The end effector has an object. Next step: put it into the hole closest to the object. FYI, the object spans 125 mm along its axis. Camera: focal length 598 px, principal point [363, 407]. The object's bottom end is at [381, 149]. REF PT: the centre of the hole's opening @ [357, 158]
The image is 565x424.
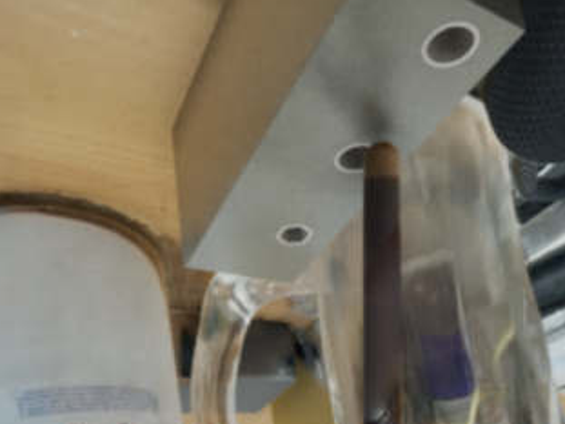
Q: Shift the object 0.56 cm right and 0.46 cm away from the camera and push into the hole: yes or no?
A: No. That move goes the wrong way. Tilt the object's rear end 10° right, pivoting on its leading end. Shift the object 0.56 cm left and 0.46 cm away from the camera. Then guide it straight in.
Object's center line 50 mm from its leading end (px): [381, 364]
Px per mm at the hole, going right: 4.3
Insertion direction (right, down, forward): [-0.16, -0.95, 0.27]
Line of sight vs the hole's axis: 52°
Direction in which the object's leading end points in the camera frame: [0.01, -0.97, 0.25]
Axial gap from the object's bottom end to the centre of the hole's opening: 0.28 cm
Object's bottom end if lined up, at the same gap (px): [359, 168]
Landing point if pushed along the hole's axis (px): [379, 138]
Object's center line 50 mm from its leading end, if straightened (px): [423, 359]
